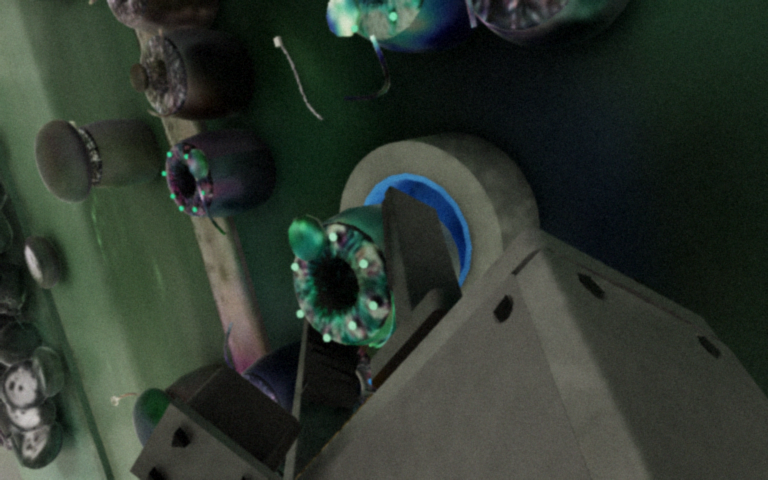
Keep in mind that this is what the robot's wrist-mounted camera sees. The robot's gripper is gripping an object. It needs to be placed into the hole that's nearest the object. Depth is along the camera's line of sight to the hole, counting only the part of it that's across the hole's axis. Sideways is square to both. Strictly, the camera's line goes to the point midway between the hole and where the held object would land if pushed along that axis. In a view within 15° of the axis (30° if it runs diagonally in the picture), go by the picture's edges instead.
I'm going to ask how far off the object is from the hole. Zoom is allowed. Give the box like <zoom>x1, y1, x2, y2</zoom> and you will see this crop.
<zoom>270, 140, 570, 440</zoom>
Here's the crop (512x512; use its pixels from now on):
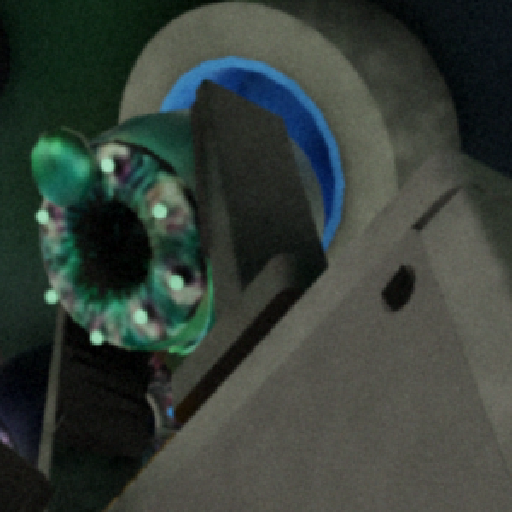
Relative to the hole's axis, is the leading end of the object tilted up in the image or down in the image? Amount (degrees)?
Down, 5 deg
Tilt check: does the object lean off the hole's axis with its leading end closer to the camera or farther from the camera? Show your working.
Leading end at (237, 208)
50 mm back along its center line: (103, 250)
If it were straight, that would be at (95, 278)
The difference has a component of 17.4 px closer to the camera
At about 3.29 px/mm, that's 17.4 / 3.29 = 5.3 mm
Its rear end leans asin(5.3 / 50) = 6° that way, so its leading end points farther from the camera
Final answer: Farther
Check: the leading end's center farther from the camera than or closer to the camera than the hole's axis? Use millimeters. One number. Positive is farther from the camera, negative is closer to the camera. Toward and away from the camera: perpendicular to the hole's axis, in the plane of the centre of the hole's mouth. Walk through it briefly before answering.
Leading end at (237, 208), hole at (241, 171)
Gap along the axis ≈ 9.6 mm
Pushed straight in, it lands at (259, 198)
Its miss has a component of 4.8 px closer to the camera
Scale that way ≈ 3.11 px/mm
Offset = 4.8 / 3.11 = 1.5 mm
Final answer: -1.5
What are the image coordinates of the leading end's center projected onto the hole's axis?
(219, 181)
